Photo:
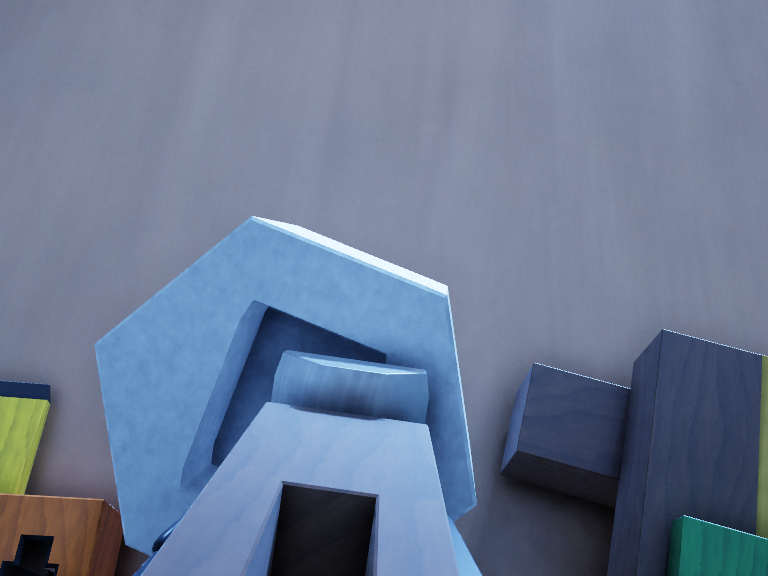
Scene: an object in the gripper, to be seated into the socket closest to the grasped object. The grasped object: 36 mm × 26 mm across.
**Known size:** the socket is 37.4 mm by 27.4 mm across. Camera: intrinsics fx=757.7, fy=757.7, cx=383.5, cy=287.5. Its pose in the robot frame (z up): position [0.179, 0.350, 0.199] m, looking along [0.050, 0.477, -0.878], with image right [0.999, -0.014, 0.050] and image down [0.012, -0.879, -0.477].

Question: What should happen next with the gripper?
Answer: Tilt the object's tail end 5° to the left, pivoting on its leading end. Twist it 14° clockwise, as seen from its tail end. Move the object 11.1 mm to the left and 5.7 mm toward the top of the picture. Then guide it straight in.
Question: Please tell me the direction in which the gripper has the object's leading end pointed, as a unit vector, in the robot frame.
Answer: [0.05, 0.54, -0.84]
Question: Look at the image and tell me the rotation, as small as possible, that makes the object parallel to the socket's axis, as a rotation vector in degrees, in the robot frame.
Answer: [-2, -4, -3]
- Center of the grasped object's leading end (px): [341, 460]
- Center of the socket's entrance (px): [281, 423]
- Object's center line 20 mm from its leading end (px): [333, 500]
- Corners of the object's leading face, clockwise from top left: [281, 347], [431, 369], [400, 570], [253, 550]
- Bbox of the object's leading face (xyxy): [253, 347, 431, 570]
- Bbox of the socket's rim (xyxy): [174, 297, 391, 549]
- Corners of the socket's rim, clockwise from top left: [248, 297], [391, 356], [314, 549], [174, 489]
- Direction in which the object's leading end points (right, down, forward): [0.00, -0.07, 1.00]
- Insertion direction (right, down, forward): [0.08, -0.04, 1.00]
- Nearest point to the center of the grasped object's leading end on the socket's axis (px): [278, 426]
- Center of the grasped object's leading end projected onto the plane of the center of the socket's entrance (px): [343, 457]
